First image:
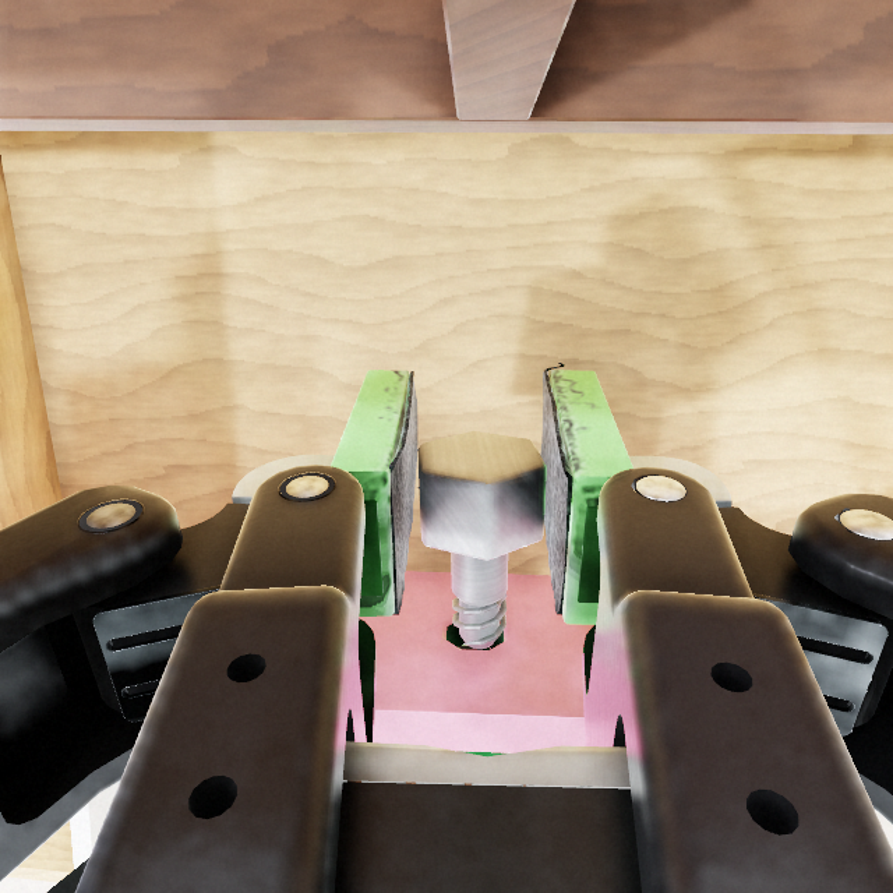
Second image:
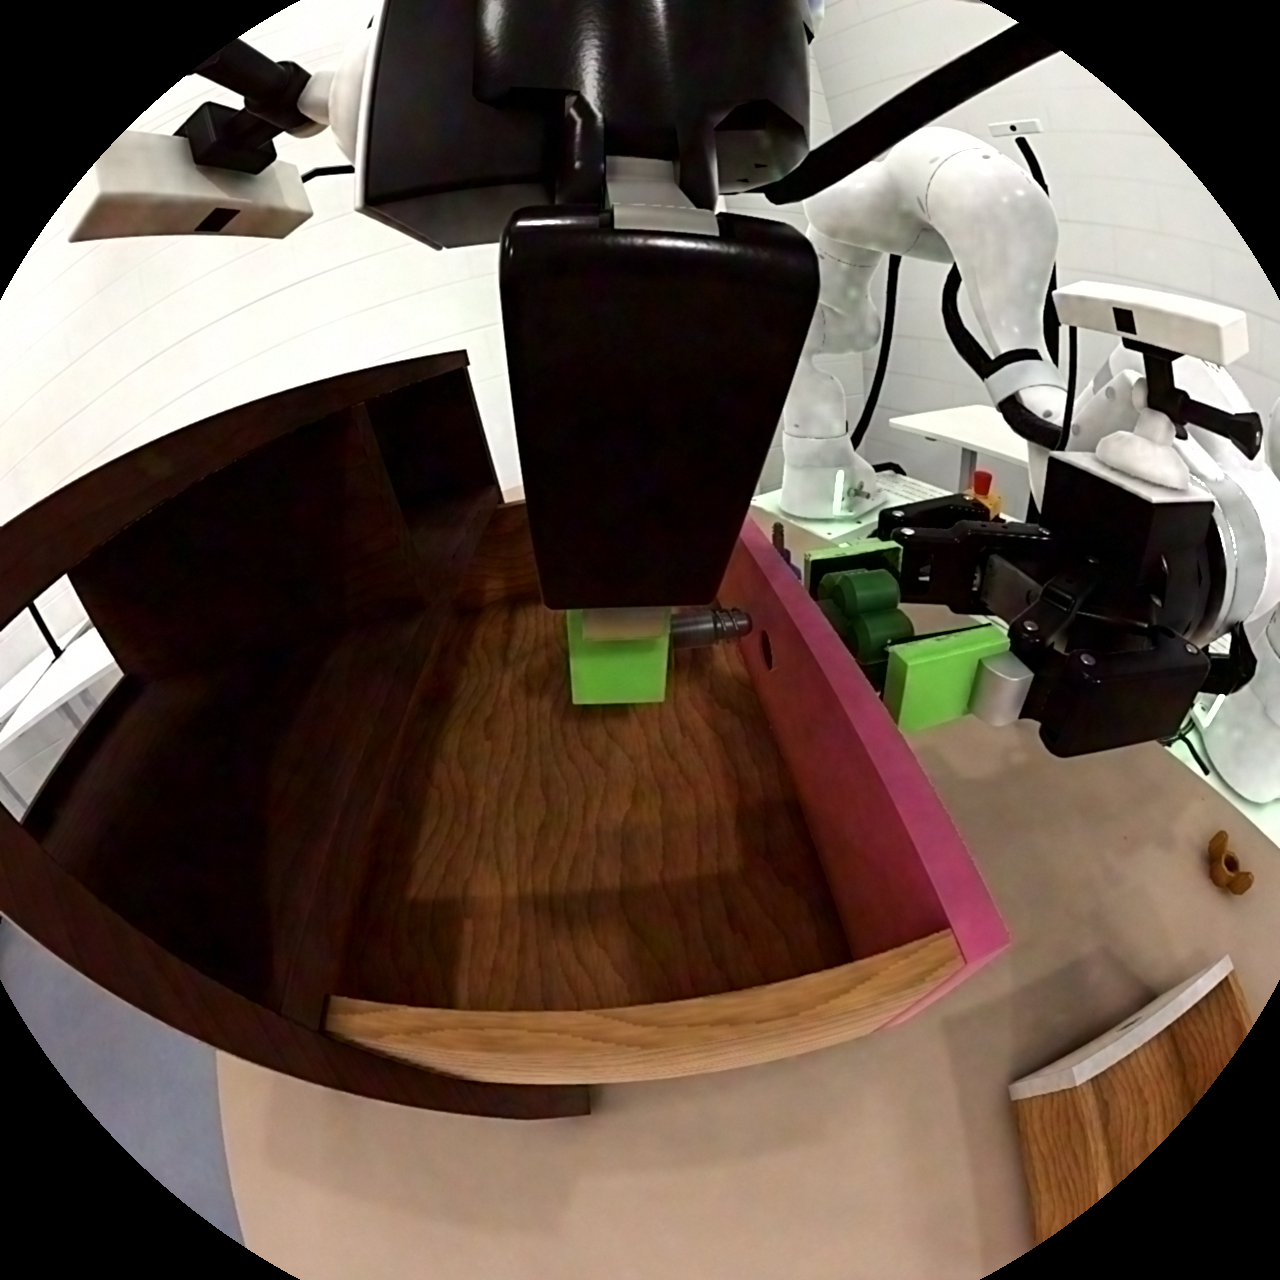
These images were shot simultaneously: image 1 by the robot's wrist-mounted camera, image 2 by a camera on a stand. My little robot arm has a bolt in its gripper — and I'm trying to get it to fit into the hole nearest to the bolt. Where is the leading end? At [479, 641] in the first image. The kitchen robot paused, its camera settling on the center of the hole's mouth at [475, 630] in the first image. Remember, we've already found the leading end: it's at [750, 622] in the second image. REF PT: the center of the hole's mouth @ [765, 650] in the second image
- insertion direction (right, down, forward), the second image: [0.99, -0.16, -0.01]
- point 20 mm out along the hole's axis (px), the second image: [697, 661]
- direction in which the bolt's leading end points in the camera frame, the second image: [0.99, -0.12, 0.05]
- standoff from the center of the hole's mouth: 4 mm
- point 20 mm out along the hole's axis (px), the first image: [477, 538]
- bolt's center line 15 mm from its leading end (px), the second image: [697, 629]
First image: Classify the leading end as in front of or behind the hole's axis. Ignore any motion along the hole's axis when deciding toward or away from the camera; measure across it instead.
in front
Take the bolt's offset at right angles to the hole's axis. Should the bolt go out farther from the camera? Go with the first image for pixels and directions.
Yes
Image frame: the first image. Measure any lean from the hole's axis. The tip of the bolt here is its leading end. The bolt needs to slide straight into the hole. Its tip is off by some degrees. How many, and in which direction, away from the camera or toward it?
3 degrees, away from the camera.
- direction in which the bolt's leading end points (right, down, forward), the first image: [0.01, 0.93, 0.36]
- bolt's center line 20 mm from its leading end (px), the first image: [479, 544]
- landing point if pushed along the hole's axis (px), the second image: [765, 620]
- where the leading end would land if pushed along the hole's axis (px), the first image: [478, 661]
